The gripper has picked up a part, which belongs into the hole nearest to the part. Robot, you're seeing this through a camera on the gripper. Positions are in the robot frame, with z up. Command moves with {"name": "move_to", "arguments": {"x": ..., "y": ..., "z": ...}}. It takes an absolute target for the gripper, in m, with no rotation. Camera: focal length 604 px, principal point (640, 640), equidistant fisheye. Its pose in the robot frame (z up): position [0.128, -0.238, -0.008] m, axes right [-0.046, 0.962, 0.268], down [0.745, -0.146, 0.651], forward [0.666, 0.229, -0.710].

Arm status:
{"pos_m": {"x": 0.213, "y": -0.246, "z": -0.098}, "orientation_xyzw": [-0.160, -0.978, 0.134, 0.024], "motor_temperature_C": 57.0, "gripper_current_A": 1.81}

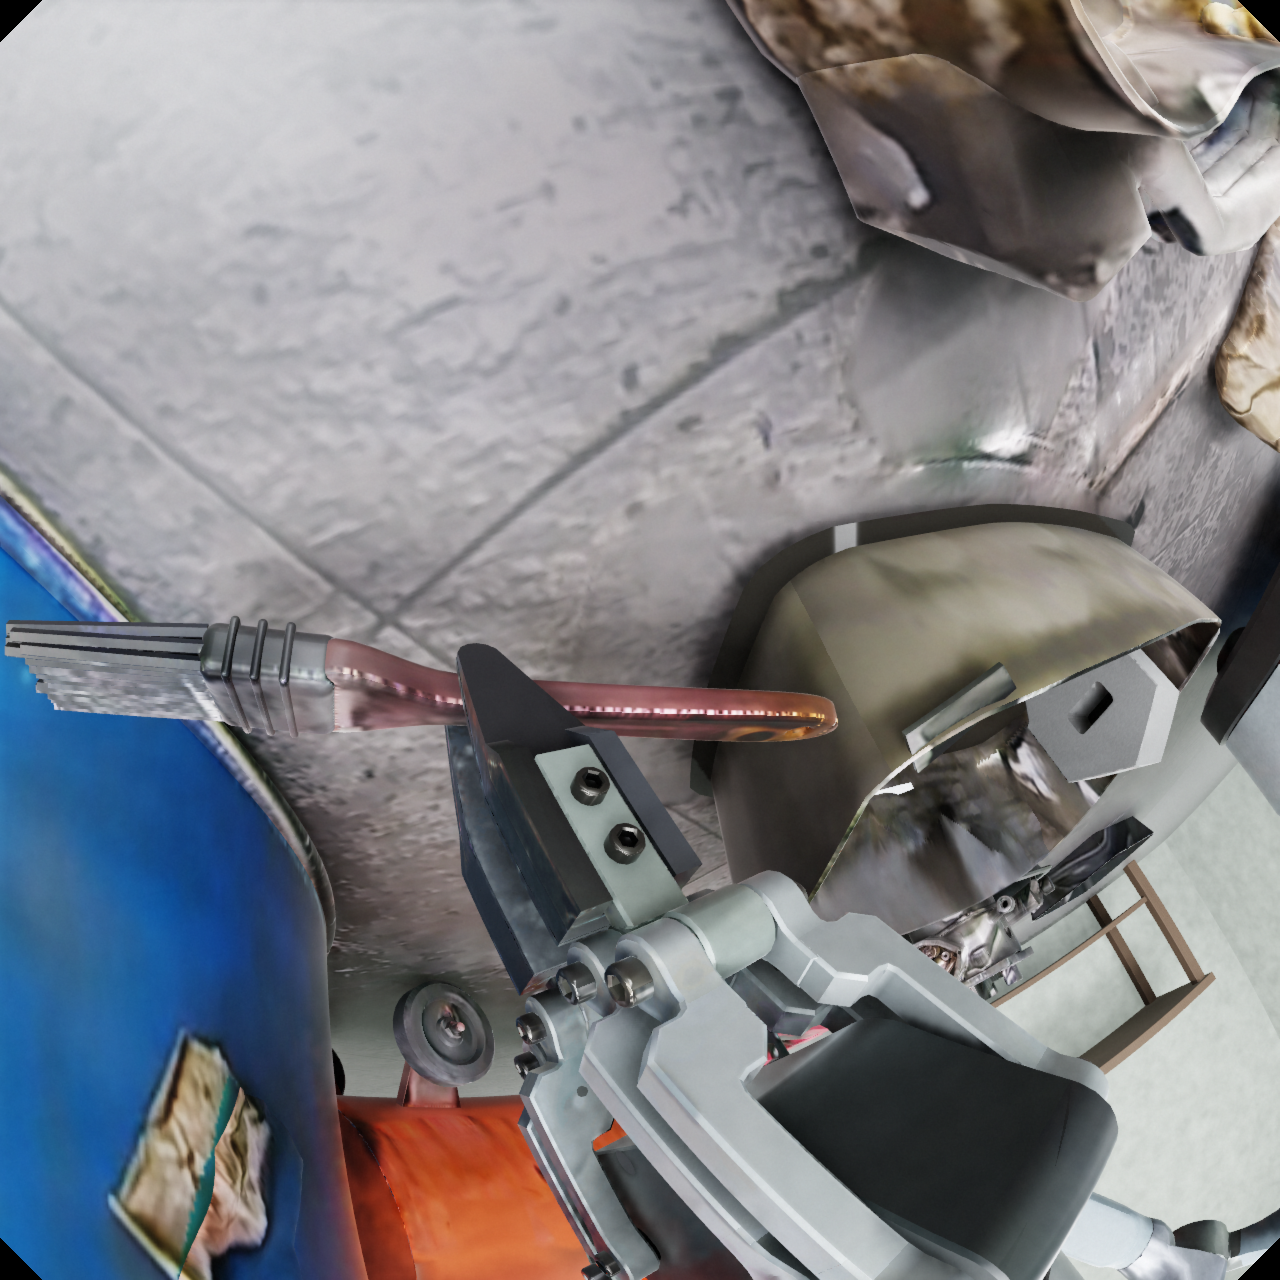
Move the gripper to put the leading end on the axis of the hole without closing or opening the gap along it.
{"name": "move_to", "arguments": {"x": 0.198, "y": -0.240, "z": -0.096}}
